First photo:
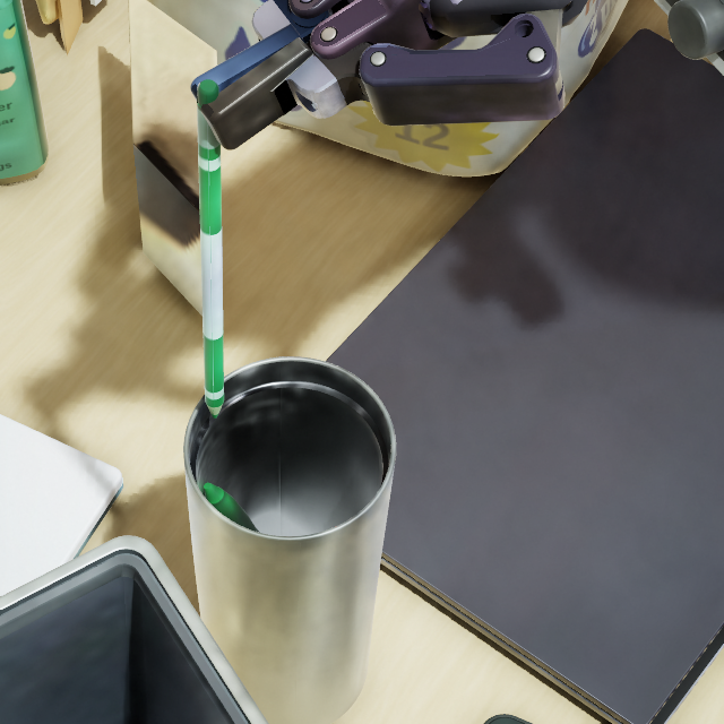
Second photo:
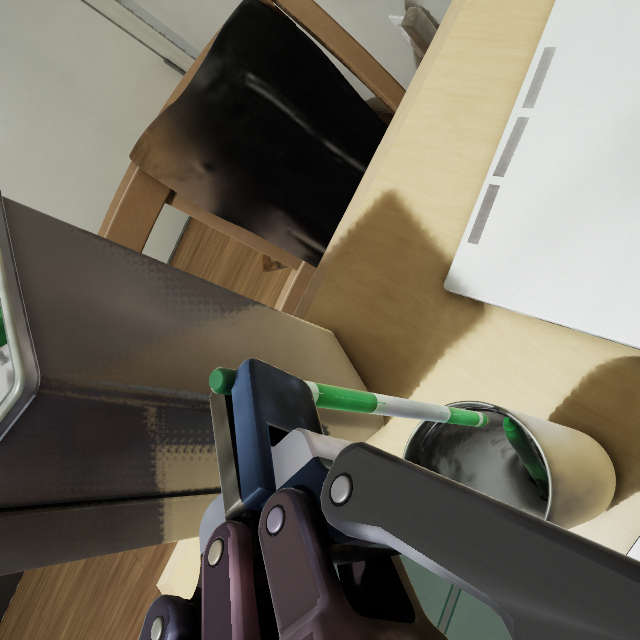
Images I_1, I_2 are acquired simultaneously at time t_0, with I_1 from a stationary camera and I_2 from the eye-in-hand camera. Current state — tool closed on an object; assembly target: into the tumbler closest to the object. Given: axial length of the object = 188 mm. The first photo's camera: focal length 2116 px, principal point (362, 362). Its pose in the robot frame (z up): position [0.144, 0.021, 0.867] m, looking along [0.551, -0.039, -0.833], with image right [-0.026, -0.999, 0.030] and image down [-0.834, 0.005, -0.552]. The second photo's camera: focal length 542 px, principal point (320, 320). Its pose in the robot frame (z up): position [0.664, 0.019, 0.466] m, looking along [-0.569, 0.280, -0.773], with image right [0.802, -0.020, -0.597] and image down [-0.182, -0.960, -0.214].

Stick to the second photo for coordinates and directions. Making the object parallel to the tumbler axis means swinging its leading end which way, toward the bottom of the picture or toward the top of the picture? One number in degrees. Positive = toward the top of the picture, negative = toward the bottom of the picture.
-1
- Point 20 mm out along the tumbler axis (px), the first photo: (289, 417)
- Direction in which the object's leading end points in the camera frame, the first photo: [-0.05, 0.56, 0.83]
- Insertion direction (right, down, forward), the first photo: [-0.03, 0.55, 0.83]
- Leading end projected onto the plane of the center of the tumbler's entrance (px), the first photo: (214, 417)

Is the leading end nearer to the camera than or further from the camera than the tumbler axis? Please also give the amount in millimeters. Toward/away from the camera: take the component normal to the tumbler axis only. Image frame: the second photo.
Nearer, 10 mm
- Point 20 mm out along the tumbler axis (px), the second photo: (453, 479)
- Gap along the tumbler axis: 0 mm
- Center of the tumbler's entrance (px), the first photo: (289, 445)
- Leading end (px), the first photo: (214, 416)
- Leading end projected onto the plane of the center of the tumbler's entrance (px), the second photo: (488, 420)
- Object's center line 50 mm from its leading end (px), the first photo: (213, 341)
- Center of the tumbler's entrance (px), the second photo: (469, 478)

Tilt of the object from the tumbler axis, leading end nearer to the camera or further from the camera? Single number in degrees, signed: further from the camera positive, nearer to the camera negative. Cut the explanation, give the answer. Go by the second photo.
0
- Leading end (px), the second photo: (488, 420)
